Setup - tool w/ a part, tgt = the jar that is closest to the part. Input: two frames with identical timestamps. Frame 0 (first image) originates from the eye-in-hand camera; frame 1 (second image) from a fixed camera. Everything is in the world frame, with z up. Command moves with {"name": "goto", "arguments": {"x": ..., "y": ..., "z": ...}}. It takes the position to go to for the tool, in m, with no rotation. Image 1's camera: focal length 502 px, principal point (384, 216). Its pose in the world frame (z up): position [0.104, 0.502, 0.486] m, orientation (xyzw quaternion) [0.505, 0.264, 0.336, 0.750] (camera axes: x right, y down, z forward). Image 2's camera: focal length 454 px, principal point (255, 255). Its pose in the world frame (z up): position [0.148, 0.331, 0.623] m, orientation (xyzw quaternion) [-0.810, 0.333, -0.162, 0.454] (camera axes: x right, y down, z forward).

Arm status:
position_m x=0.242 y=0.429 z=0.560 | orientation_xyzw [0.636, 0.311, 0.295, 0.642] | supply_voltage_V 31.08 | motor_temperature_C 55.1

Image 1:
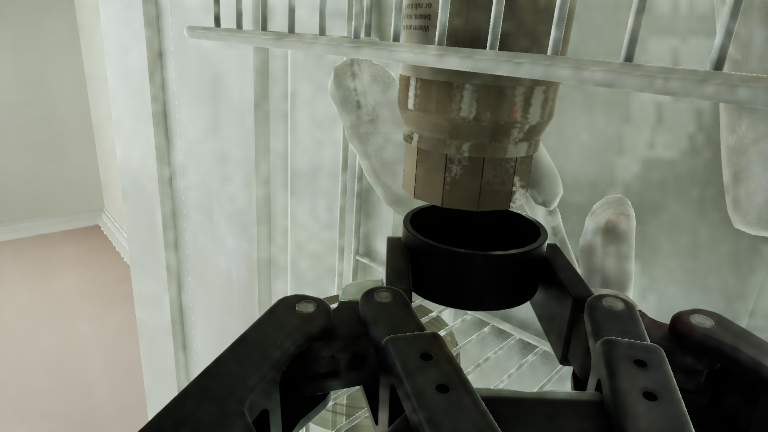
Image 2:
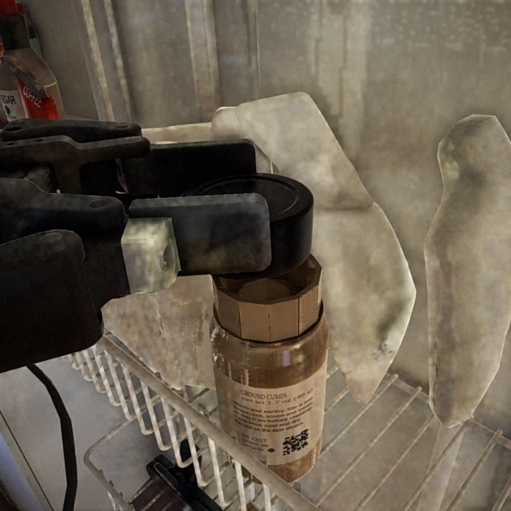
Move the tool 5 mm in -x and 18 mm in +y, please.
{"name": "goto", "arguments": {"x": 0.237, "y": 0.447, "z": 0.560}}

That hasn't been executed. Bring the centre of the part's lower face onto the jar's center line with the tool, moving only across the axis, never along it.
{"name": "goto", "arguments": {"x": 0.245, "y": 0.423, "z": 0.560}}

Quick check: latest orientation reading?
[0.636, 0.311, 0.295, 0.642]
